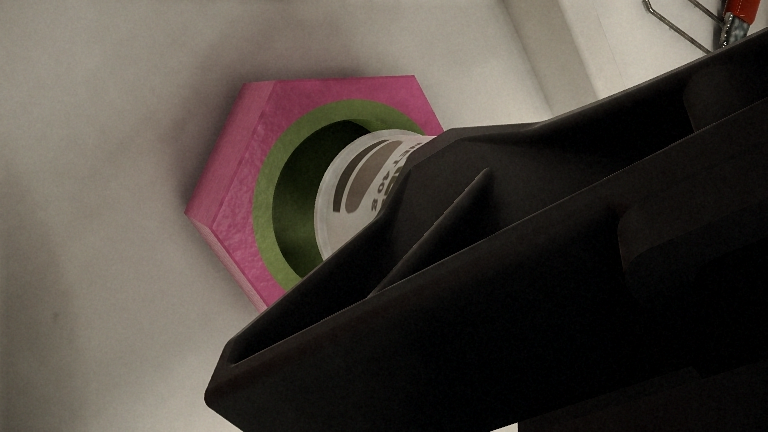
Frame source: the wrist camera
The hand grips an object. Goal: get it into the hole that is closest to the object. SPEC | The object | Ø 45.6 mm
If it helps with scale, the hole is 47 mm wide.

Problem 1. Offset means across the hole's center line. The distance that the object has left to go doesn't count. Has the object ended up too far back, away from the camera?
Yes
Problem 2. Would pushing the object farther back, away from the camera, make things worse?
Yes
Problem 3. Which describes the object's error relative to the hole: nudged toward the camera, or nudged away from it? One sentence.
It's nudged away from the camera.
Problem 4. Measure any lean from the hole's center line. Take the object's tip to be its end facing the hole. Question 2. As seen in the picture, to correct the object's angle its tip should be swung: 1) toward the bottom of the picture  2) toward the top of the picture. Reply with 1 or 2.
2
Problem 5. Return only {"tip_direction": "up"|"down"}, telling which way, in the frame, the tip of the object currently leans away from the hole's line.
{"tip_direction": "down"}
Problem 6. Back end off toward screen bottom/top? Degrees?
Toward screen top, 4.6°
